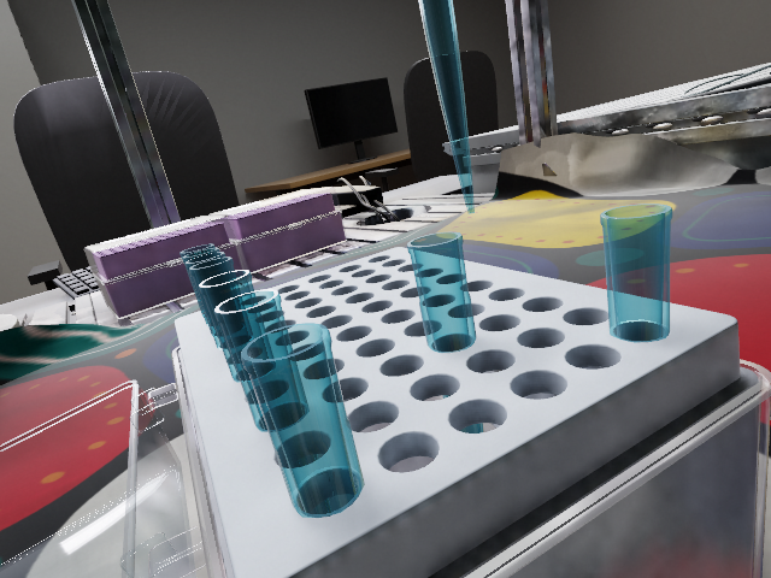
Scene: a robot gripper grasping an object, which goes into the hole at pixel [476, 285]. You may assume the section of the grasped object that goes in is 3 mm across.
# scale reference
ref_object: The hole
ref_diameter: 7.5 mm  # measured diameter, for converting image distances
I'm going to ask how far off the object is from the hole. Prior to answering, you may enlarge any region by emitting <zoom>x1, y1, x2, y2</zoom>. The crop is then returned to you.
<zoom>350, 100, 620, 370</zoom>
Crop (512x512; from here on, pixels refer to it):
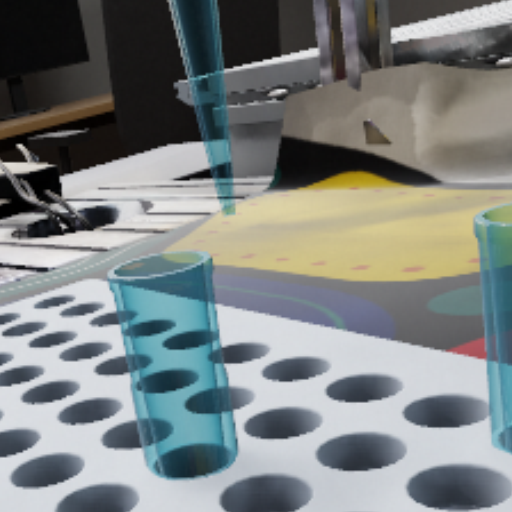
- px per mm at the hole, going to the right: 8.3
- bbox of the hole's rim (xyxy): [208, 341, 270, 363]
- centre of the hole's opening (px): [239, 352]
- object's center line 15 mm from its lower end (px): [208, 90]
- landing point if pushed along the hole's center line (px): [249, 337]
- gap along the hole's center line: 16.0 mm
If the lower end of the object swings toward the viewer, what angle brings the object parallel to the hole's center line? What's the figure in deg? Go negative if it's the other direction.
0
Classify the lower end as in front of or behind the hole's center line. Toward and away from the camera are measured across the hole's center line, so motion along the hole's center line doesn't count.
behind
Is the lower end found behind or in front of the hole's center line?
behind
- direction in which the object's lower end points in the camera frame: [0.22, 0.93, 0.29]
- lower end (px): [229, 214]
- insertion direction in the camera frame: [0.21, 0.93, 0.29]
